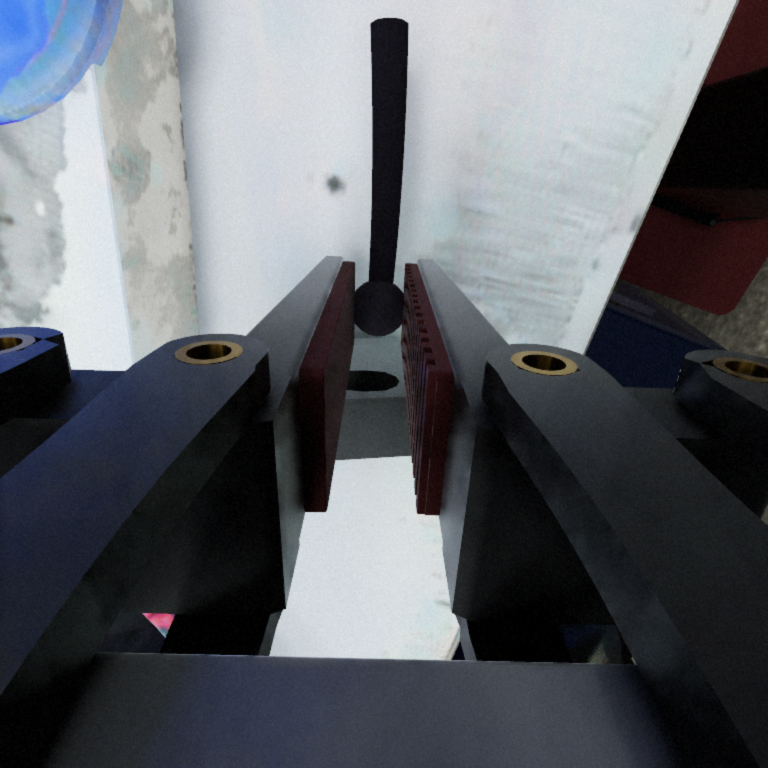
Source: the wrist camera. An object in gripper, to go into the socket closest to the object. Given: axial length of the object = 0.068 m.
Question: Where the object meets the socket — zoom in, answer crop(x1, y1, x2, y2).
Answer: crop(190, 0, 610, 420)
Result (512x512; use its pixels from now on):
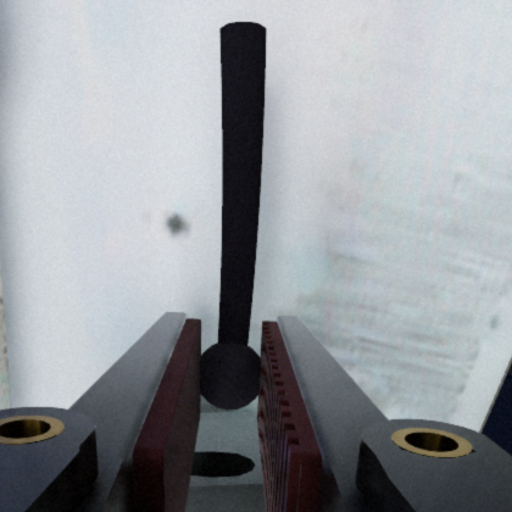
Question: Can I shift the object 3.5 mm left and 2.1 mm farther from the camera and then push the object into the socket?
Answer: Not yet. Tilt the object's rear end 2 deg closer to the camera, pivoting on its leading end. Then make that move, and slide it straight in.
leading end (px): [229, 409]
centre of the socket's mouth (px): [212, 463]
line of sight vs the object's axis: 75 deg
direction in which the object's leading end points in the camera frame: [-0.03, 0.93, 0.35]
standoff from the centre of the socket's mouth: 13.3 mm
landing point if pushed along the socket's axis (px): [228, 467]
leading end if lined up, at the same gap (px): [212, 406]
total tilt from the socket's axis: 2 deg
